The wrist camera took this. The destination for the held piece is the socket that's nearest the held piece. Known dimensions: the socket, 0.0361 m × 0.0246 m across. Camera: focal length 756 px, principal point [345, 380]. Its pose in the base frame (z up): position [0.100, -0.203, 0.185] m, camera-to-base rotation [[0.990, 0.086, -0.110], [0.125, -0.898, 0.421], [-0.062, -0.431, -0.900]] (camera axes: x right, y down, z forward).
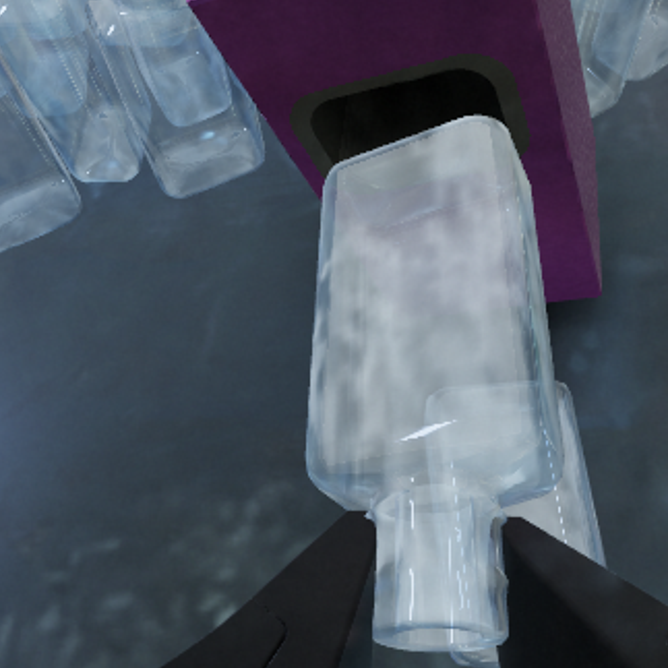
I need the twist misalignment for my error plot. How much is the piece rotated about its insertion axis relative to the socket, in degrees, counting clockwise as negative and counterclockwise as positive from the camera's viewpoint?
4.1°

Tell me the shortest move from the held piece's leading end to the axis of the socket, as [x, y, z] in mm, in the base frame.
[-3.8, -0.1, -2.9]

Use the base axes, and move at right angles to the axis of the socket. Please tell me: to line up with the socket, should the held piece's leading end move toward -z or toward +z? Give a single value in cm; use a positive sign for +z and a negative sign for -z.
-0.29

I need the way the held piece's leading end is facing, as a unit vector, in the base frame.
[-0.10, 0.99, -0.09]

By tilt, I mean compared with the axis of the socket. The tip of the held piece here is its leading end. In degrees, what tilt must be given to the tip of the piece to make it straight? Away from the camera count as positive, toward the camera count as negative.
-5.3°

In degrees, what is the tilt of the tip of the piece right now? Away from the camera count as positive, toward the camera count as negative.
+5.3°

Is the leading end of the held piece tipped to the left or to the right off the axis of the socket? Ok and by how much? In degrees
4.3° left

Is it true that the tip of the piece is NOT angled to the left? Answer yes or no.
no

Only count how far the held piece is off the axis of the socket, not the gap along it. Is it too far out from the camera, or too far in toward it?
Too far in toward the camera, 3.0 mm.

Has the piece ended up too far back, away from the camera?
No

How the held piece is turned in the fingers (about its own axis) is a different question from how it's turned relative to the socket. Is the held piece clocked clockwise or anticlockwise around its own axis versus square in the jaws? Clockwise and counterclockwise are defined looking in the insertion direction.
Anticlockwise

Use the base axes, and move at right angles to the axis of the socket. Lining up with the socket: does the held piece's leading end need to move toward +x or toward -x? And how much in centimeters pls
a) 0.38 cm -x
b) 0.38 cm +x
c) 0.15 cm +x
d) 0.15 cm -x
a
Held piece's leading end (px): [425, 178]
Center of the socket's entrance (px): [409, 132]
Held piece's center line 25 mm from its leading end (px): [428, 287]
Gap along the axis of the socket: 1.35 cm
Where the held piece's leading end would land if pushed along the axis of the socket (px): [429, 122]
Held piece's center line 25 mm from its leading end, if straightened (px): [416, 294]
